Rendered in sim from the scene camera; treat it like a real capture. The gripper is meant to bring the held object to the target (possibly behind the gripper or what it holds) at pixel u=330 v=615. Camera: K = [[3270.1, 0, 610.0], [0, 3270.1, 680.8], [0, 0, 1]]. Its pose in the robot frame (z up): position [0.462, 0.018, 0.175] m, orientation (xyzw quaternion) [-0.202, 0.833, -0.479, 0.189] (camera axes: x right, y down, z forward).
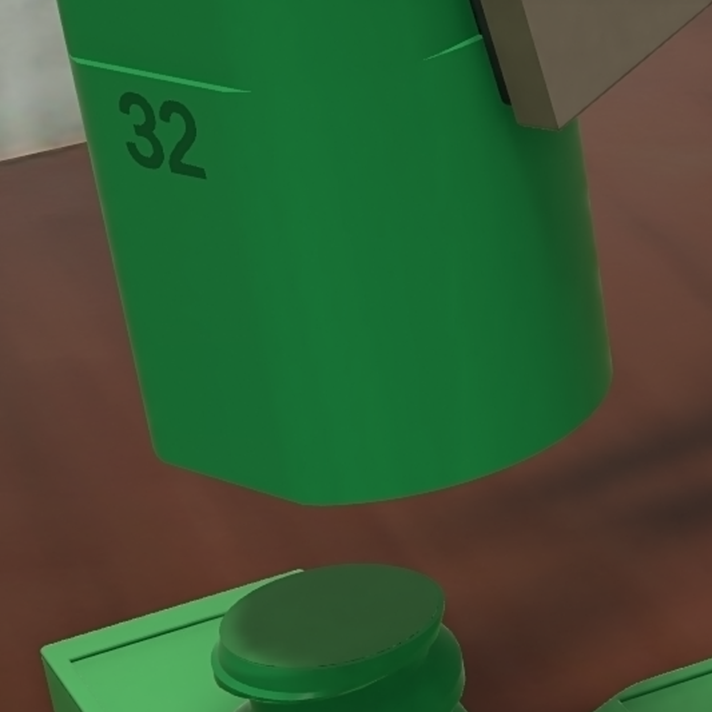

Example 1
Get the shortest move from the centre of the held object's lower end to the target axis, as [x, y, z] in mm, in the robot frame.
[9.2, 1.7, 0.0]
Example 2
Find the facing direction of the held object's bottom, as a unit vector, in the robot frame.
[0.01, -0.03, -1.00]
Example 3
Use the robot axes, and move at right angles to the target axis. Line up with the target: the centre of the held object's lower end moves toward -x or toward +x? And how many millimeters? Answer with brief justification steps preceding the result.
Move to the right ≈ -8.1 mm, along [-0.77, -0.64, 0.00]
Move further from the camera ≈ 4.5 mm, along [0.64, -0.77, 0.00]
x: -8.1 × -0.77 + 4.5 × 0.64 = 9.1 mm
Answer: 9.1 mm +x
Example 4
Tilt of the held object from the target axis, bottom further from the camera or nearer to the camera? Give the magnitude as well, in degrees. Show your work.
If it were straight, the held object would be seen about 68° from end-on
It's seen about 66° from end-on
Its upper end leans 68 - 66 = 2° nearer to the camera, so its bottom points further from the camera
Answer: 2 degrees further
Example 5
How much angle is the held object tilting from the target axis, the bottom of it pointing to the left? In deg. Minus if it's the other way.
0
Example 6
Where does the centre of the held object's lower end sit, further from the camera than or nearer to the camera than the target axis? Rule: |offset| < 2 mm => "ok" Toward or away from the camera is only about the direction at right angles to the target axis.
Nearer
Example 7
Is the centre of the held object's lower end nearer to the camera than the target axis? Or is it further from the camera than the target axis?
Nearer
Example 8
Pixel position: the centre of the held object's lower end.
[381, 397]
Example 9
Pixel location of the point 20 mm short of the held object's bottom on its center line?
[345, 190]
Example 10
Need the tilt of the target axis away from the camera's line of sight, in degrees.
64
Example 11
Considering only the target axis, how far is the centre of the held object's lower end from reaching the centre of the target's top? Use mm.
22.9 mm
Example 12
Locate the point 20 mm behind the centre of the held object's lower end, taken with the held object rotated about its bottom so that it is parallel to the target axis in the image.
[346, 187]
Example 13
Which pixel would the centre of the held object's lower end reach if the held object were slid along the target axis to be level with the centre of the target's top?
[419, 621]
